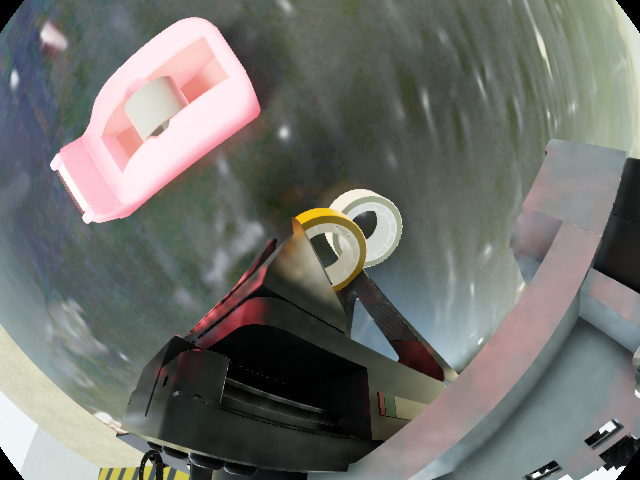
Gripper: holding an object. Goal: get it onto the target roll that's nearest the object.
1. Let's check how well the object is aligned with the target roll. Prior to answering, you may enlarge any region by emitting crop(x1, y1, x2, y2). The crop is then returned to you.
crop(170, 90, 500, 420)
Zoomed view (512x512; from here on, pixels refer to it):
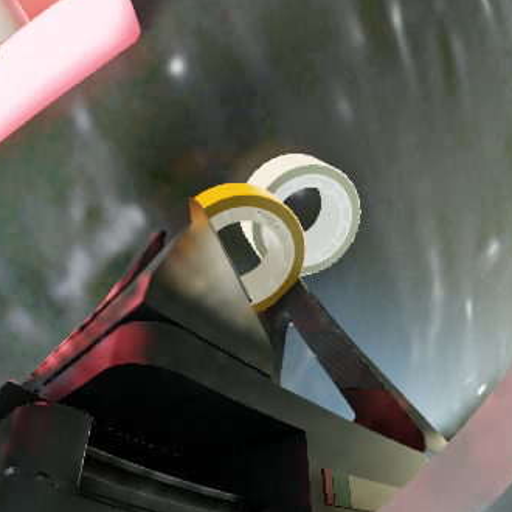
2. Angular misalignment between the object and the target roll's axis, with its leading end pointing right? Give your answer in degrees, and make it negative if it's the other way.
0
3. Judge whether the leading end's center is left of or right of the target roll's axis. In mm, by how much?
27.2 mm left
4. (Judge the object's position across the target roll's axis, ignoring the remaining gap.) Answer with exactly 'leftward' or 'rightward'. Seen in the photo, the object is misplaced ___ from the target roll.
leftward
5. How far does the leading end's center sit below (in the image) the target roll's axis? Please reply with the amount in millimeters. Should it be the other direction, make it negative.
5.4
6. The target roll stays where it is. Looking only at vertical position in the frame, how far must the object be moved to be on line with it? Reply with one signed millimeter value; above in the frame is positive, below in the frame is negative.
+5.4 mm
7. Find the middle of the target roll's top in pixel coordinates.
(308, 222)
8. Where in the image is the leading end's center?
(233, 244)
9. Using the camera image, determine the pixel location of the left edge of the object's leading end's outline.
(169, 250)
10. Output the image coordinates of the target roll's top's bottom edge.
(304, 276)
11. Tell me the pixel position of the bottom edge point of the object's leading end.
(233, 298)
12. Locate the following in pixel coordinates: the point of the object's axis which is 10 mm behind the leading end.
(240, 256)
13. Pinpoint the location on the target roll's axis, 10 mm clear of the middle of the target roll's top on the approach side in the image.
(320, 232)
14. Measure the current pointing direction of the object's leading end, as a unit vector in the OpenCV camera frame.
[-0.22, -0.37, 0.90]
